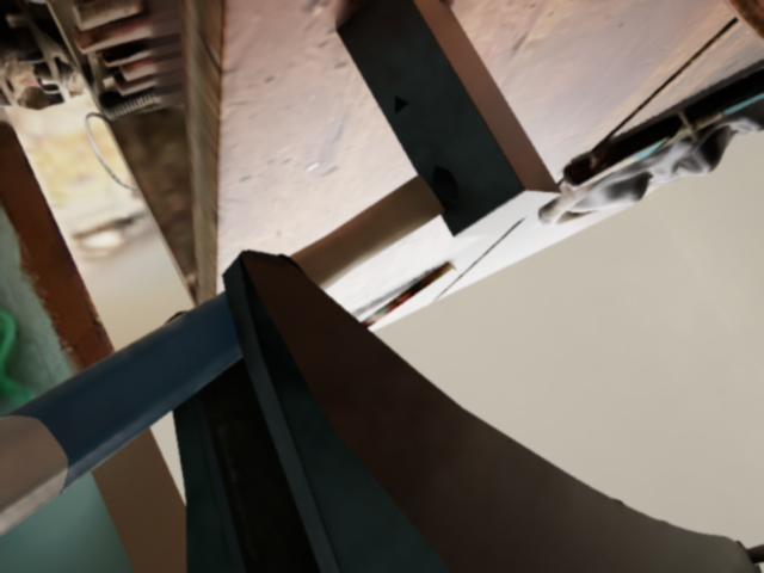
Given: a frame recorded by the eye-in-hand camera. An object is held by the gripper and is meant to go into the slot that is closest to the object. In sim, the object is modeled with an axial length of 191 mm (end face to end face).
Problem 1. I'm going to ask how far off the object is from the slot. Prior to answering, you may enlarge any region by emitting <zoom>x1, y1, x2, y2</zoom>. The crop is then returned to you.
<zoom>360, 130, 490, 260</zoom>
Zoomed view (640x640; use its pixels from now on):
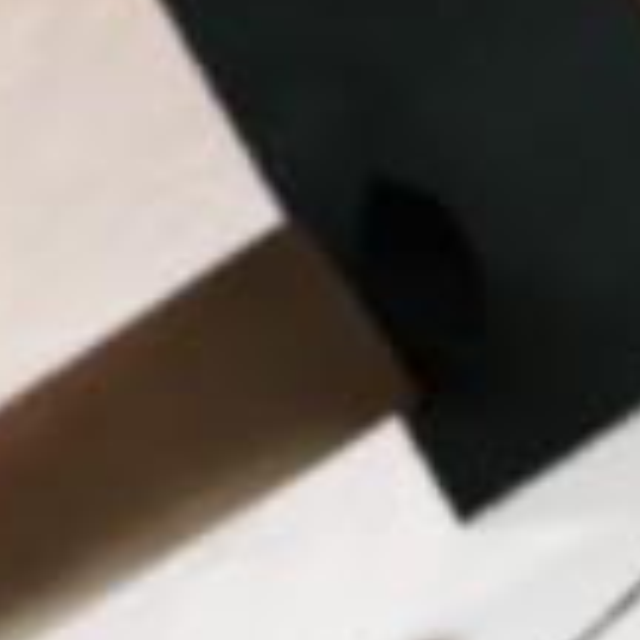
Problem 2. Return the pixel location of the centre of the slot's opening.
[423, 267]
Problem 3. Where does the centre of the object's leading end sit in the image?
[356, 307]
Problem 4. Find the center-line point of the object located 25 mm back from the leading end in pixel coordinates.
[226, 391]
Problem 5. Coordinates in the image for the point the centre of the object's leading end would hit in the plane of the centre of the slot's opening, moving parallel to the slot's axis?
[368, 307]
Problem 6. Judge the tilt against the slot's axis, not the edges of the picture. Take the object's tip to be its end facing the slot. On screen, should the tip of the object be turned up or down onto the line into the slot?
down
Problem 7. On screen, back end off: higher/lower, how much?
Lower, 11°
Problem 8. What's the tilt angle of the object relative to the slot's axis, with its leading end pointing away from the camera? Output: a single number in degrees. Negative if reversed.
+9
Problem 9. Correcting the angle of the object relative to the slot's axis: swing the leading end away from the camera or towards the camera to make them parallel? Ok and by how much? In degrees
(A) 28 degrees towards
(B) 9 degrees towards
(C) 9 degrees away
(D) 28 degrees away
B
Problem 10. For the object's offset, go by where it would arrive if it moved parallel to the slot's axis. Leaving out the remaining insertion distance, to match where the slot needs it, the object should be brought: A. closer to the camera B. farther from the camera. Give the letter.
A
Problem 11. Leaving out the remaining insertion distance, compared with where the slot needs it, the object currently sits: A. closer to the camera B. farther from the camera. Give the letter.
B
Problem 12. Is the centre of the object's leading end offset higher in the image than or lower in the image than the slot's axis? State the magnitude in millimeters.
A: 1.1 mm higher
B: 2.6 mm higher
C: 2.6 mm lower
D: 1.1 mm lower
C
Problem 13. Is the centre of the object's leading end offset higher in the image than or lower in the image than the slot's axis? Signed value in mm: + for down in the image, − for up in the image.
+2.6
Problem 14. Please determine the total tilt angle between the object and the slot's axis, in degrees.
14
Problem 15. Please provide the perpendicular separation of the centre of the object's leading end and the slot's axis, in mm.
4.3
